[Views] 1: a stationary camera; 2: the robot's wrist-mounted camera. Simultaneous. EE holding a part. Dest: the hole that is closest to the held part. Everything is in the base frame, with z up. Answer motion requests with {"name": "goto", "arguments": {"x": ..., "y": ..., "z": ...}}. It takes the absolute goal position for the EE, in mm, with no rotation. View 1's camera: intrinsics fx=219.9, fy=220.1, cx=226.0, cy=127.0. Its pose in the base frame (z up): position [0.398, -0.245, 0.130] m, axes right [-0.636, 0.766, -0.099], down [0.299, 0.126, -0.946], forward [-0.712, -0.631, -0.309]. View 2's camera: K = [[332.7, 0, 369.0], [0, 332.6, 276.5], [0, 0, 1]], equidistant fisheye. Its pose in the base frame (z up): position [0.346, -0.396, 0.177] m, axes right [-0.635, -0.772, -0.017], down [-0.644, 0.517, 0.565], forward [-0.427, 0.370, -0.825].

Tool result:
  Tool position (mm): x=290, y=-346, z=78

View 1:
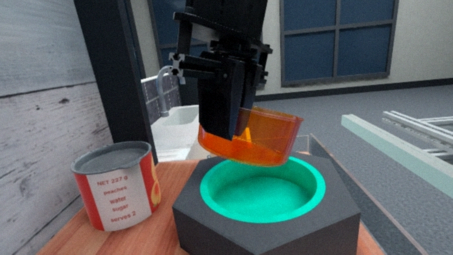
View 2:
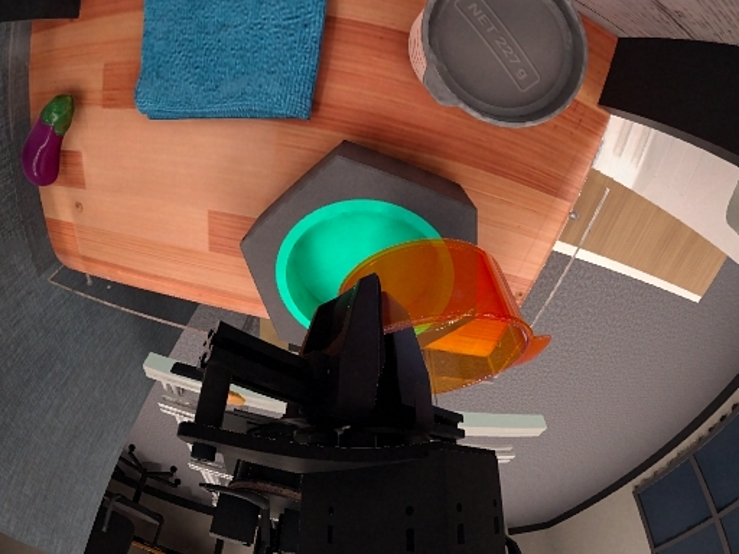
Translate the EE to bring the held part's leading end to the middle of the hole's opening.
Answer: {"name": "goto", "arguments": {"x": 302, "y": -321, "z": 64}}
